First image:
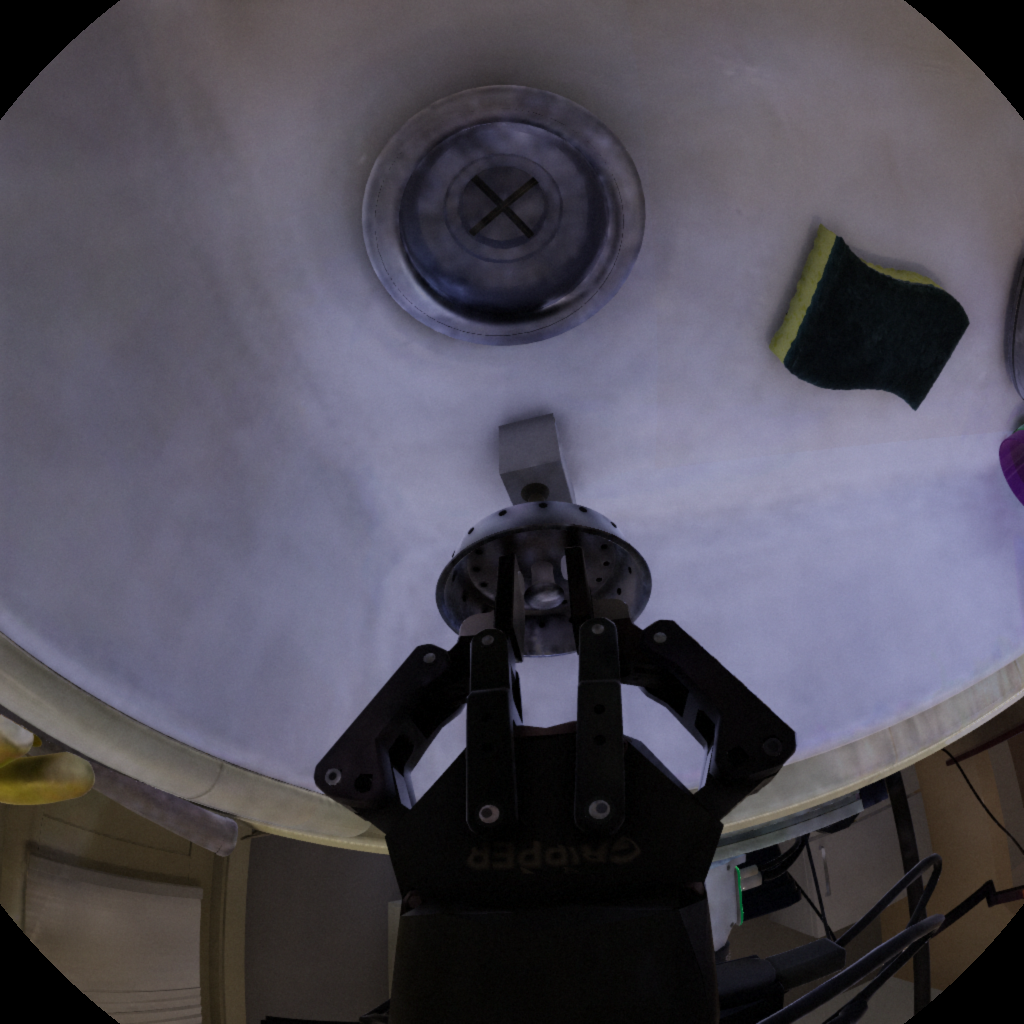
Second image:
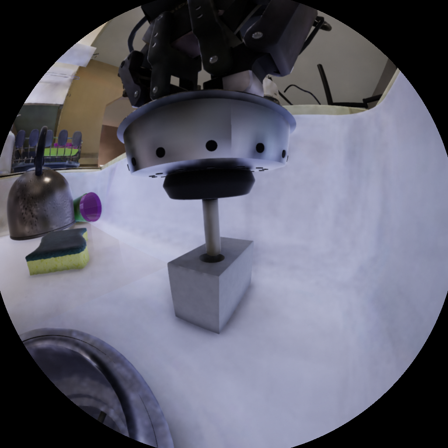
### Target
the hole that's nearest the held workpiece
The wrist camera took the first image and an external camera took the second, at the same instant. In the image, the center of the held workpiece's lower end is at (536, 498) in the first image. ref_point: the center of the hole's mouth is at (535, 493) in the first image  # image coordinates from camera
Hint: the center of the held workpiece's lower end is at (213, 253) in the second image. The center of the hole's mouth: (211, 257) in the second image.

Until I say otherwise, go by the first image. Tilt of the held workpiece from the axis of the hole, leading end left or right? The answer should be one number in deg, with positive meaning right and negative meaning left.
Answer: 0
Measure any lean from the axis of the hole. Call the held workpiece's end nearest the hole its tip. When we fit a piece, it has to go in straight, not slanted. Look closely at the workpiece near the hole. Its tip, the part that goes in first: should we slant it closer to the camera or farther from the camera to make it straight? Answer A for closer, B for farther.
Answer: A
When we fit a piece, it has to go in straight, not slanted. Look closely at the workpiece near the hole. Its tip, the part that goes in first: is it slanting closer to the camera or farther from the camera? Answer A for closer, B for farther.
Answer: B
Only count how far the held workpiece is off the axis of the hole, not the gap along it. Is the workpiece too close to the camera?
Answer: No.
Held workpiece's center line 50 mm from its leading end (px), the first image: (543, 580)
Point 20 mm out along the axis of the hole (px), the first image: (538, 525)
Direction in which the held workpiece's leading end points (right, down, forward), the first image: [-0.01, -0.66, 0.75]
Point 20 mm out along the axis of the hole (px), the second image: (211, 219)
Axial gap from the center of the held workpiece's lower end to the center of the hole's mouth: 1.5 mm
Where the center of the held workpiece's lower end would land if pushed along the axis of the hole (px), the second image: (213, 256)
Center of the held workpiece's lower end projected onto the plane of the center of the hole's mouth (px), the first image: (535, 496)
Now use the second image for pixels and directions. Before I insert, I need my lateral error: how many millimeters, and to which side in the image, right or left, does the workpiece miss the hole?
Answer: 1.1 mm, right
